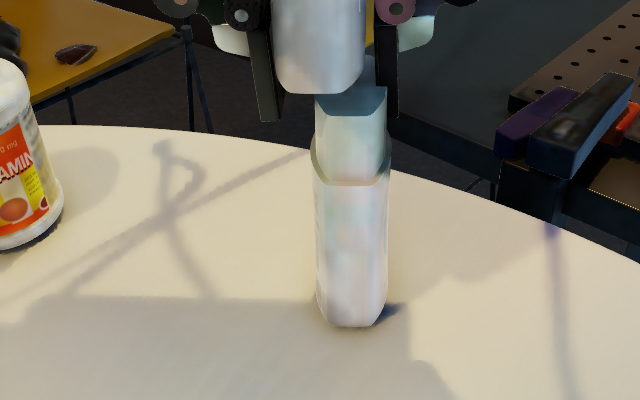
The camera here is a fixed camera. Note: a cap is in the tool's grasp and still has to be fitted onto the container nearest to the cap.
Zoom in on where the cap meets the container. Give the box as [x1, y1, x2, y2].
[200, 0, 460, 260]
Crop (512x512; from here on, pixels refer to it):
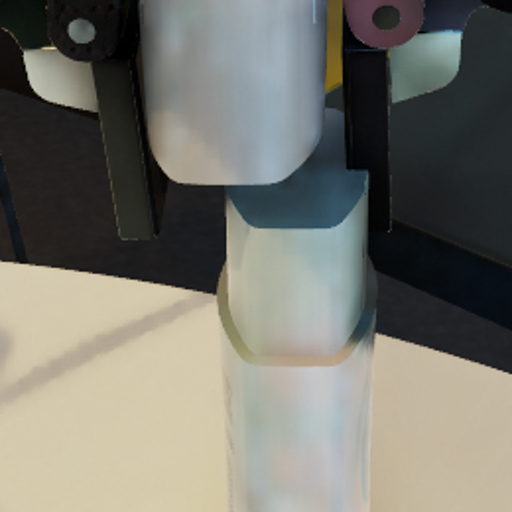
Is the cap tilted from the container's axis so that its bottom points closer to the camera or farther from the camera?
Closer
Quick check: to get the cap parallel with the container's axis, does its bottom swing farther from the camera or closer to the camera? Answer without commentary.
Farther
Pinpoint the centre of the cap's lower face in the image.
(236, 124)
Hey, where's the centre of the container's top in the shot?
(296, 163)
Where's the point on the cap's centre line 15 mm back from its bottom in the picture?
(234, 38)
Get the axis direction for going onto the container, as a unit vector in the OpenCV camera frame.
[0.03, 0.77, 0.64]
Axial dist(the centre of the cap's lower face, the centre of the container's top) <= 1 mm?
No
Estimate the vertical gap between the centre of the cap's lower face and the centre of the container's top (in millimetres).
7.5 mm
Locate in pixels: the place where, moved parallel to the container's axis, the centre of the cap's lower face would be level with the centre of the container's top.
(238, 163)
